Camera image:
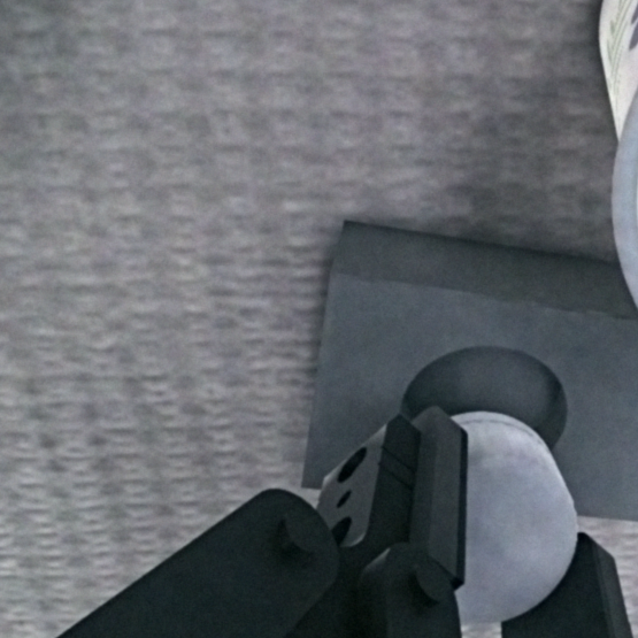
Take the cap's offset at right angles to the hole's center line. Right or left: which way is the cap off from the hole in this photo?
It's off to the left.
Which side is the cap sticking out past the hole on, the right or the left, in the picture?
left
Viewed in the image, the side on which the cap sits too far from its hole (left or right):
Left
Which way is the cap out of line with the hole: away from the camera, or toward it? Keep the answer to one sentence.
It is out of line away from the camera.
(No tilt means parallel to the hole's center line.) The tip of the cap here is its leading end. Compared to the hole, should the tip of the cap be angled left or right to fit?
Right.
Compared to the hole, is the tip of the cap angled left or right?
Left.
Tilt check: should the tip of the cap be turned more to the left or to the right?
right
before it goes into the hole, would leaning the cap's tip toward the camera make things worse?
no
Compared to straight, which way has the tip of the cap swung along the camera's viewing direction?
Away from the camera
